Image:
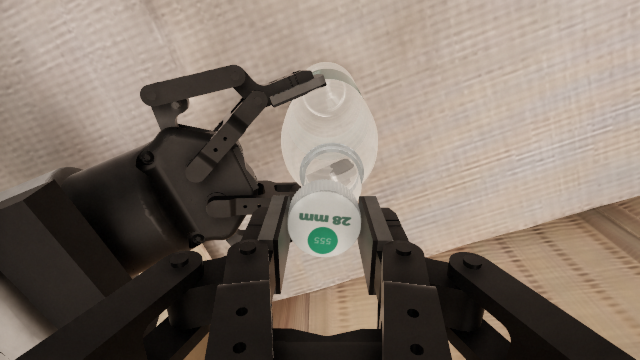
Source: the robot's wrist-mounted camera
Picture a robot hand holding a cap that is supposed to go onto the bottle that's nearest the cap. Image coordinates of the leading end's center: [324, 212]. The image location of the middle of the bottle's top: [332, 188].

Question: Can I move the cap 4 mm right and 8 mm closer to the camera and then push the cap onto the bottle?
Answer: Not yet. Swing the cap's tail end 8 deg farther from the camera, pivoting on its leading end. Then make that move, and push it straight on.
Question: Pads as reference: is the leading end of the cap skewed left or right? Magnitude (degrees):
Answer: 0 deg
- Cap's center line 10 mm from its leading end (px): [324, 221]
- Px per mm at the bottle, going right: 2.2
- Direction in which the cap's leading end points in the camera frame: [0.00, -0.30, 0.95]
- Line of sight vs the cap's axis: 23 deg
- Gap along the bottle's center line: 7 mm
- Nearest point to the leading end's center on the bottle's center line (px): [333, 196]
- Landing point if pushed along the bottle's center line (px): [323, 203]
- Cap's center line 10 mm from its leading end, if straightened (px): [324, 224]
